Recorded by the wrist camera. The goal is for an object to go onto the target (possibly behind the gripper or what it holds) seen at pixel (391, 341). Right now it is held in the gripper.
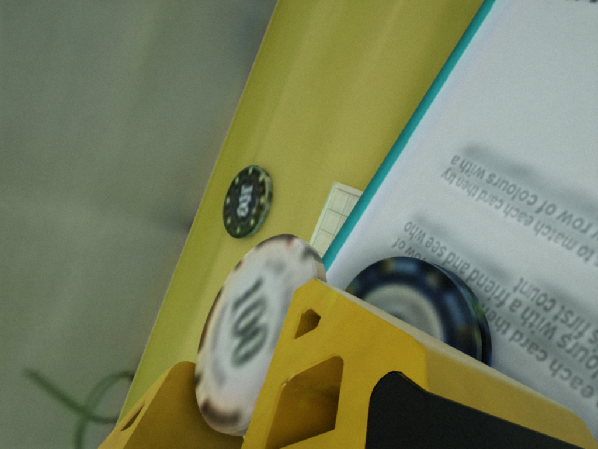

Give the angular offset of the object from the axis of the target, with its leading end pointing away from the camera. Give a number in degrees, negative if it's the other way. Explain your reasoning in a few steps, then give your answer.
If it were straight, the object would be seen about 52° from end-on
It's seen about 59° from end-on
Its tail end leans 59 - 52 = 7° further from the camera, so its leading end points nearer to the camera
Answer: -7
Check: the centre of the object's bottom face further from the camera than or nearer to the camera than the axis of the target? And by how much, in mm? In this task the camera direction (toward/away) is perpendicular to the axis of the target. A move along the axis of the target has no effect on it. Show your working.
Leading end at (261, 329), target at (391, 341)
Gap along the axis ≈ 30.6 mm
Pushed straight on, it lands at (359, 339)
Its miss has a component of 32.4 px further from the camera
Scale that way ≈ 3.35 px/mm
Offset = 32.4 / 3.35 = 9.7 mm
Answer: 9.7 mm further
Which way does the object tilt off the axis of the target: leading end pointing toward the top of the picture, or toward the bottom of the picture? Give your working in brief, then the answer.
Leading end at (261, 329)
10 mm back along its center line: (219, 312)
If it were straight, that would be at (219, 325)
The difference has a component of 12.2 px toward the top of the picture
At about 5.4 px/mm, that's 12.2 / 5.4 = 2.3 mm
Its tail end leans asin(2.3 / 10) = 13° that way, so its leading end points toward the bottom of the picture
Answer: down
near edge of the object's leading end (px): (324, 333)
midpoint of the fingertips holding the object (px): (253, 336)
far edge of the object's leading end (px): (216, 326)
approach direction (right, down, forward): [0.73, 0.23, 0.64]
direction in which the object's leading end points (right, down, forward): [0.76, 0.43, 0.49]
